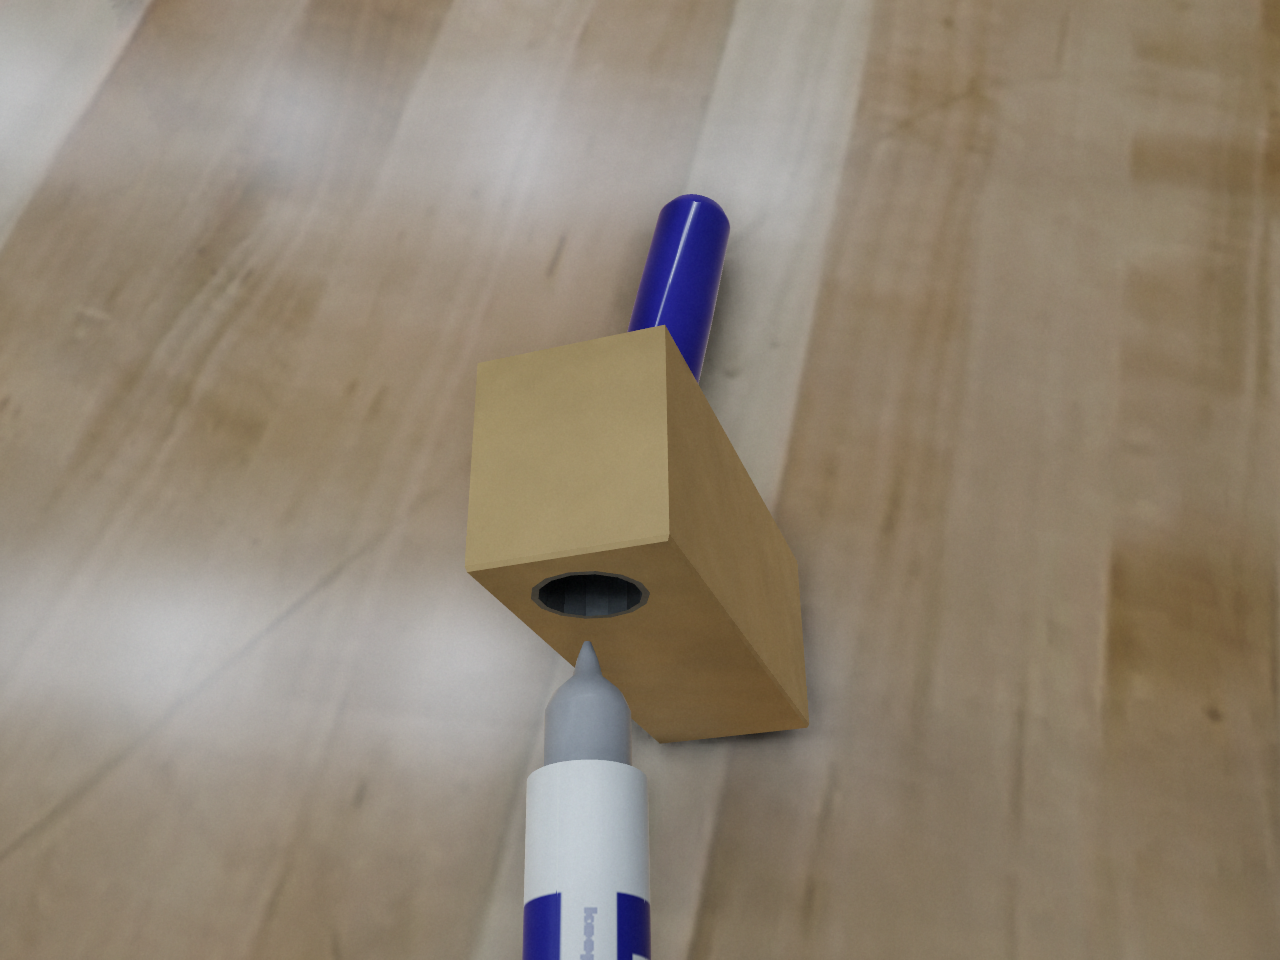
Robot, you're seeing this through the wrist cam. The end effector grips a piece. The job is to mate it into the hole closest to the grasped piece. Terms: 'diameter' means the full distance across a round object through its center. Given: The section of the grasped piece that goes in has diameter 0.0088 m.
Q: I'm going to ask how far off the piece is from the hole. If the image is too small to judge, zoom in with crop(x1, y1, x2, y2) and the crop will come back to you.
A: crop(300, 360, 860, 920)
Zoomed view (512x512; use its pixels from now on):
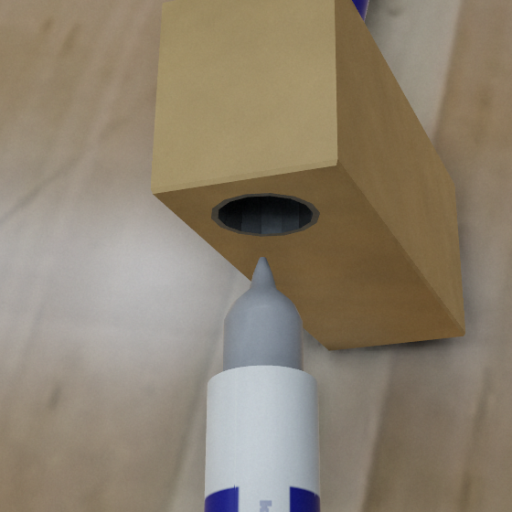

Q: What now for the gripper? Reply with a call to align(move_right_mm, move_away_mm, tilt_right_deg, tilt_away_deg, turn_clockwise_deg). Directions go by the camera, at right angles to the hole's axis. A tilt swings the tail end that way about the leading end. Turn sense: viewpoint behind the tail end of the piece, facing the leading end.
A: align(0.2, -3.4, -1, 5, 0)

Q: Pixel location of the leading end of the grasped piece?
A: (262, 258)

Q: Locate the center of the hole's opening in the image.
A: (265, 215)

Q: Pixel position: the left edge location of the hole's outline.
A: (217, 215)

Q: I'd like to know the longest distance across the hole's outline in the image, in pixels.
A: 95 px

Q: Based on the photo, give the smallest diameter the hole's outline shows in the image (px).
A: 37 px

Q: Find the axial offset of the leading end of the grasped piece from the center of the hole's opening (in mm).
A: 4 mm

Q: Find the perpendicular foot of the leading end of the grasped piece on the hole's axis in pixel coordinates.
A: (265, 247)

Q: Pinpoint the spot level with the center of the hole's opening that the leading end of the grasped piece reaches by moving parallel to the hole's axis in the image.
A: (263, 227)

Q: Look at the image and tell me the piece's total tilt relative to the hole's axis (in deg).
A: 5°
